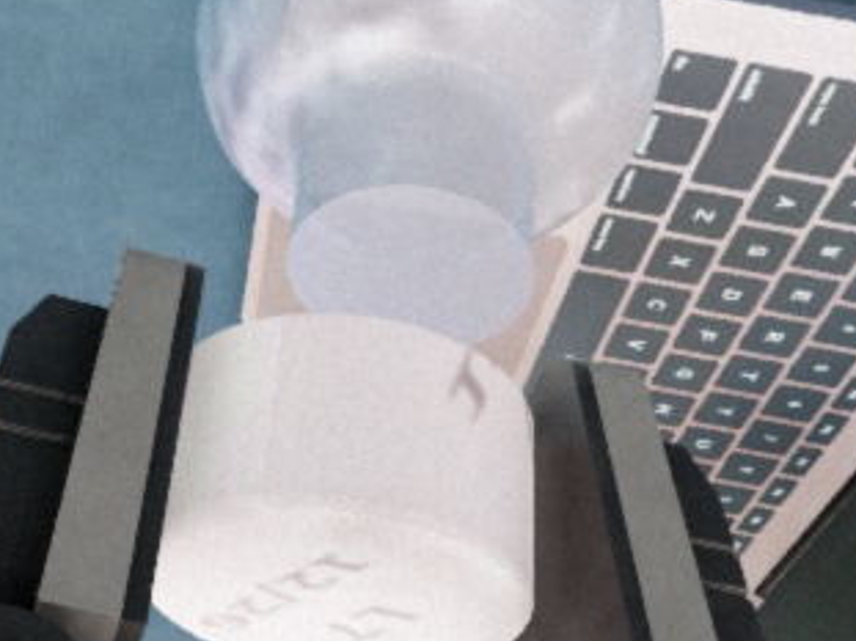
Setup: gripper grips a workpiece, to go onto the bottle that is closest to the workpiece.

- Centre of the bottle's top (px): [408, 274]
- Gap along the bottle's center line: 24.4 mm

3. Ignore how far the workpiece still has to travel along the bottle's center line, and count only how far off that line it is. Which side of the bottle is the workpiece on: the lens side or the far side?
the lens side

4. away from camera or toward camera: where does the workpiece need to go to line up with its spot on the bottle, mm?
away from camera, 7.2 mm

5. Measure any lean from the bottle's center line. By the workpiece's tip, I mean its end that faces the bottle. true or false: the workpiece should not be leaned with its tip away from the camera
false

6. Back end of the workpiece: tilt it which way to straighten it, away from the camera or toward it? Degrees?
Toward the camera, 4°
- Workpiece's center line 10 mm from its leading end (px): [335, 522]
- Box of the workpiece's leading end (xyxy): [166, 310, 532, 506]
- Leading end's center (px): [346, 419]

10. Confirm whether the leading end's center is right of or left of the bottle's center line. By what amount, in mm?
4.4 mm left

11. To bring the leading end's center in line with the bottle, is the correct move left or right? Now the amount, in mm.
4.4 mm right
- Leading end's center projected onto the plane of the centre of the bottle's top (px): [370, 222]
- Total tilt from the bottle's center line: 4°
